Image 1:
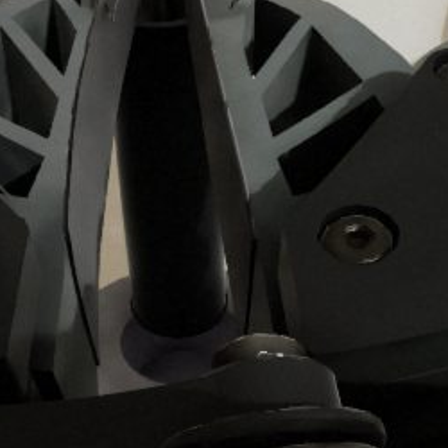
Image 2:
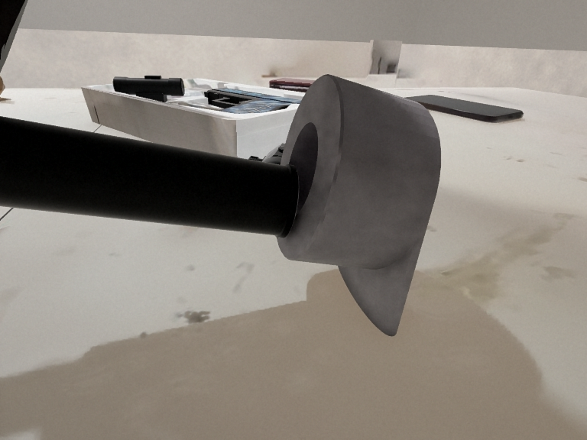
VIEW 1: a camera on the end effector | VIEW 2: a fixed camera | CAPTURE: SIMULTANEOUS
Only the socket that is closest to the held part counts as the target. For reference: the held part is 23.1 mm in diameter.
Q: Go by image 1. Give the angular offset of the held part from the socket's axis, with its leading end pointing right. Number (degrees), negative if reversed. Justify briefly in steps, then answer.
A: Leading end at [179, 305]
50 mm back along its center line: [168, 143]
If it were straight, that would be at [169, 148]
The difference has a component of 0.7 px left
At about 4.92 px/mm, that's 0.7 / 4.92 = 0.1 mm
Its tail end leans asin(0.1 / 50) = 0° that way
Answer: 0
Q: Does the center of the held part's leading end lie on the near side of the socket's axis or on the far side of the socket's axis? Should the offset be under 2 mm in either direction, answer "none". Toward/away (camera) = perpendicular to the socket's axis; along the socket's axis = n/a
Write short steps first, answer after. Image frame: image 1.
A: Image 1: leading end at [179, 305], socket at [182, 339]
Image 2: leading end at [287, 201], socket at [299, 169]
Let g be the gap along the axis, d the offset away from image 1's camera, and s the offset to the right in image 1
s ≈ -0.2 mm
In image 1 it looks 9.0 mm out along the axis: 0.62 g + 0.78 d = 9.0
In image 2 it looks 1.6 mm out along the axis: 0.96 g + 0.08 d + 0.28 s = 1.6
Solving: g = 0.8 mm, d = 10.9 mm
Answer: far side
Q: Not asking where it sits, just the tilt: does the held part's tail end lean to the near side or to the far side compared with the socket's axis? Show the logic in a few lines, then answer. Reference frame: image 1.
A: If it were straight, the held part would be seen about 42° from end-on
It's seen about 44° from end-on
Its tail end leans 44 - 42 = 2° to the far side, so its leading end points to the near side
Answer: far side
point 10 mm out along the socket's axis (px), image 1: [180, 314]
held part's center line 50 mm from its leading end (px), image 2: [110, 177]
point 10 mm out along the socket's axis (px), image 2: [267, 163]
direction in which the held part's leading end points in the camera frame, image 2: [0.95, 0.12, 0.28]
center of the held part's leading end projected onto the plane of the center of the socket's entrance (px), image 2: [290, 202]
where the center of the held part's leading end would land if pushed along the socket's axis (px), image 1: [179, 307]
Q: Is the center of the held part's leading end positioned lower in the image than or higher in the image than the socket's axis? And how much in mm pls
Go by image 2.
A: lower, 10.3 mm
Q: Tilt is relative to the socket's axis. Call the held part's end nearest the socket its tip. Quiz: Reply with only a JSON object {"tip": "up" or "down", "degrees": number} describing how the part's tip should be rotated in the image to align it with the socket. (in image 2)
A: {"tip": "down", "degrees": 2}
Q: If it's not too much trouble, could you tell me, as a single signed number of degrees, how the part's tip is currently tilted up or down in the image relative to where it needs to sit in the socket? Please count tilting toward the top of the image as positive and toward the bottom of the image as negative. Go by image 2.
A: +2°
